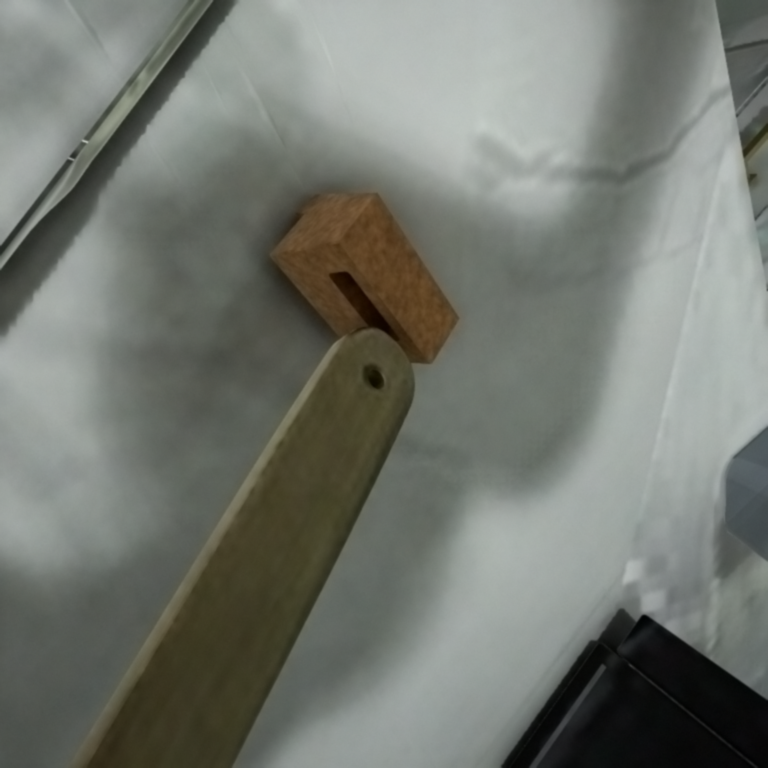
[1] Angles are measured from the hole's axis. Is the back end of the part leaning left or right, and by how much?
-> Right, 2°
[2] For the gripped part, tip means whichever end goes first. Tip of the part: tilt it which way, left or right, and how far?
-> 2° to the right
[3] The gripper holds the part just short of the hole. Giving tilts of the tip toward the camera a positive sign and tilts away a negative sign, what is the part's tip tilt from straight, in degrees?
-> -20°
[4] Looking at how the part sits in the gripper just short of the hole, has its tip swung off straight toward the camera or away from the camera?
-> Its tip has swung 20° away from the camera.
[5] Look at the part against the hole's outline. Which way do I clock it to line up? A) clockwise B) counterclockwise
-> A
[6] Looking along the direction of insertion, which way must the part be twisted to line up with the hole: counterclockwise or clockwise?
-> clockwise
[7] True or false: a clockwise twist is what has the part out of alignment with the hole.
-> False
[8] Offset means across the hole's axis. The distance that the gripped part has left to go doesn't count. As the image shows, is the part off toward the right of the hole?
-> Yes
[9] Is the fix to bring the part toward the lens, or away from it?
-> Toward the lens, 1.4 mm.
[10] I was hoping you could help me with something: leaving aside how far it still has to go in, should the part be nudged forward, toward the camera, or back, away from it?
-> forward
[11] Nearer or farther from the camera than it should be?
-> farther
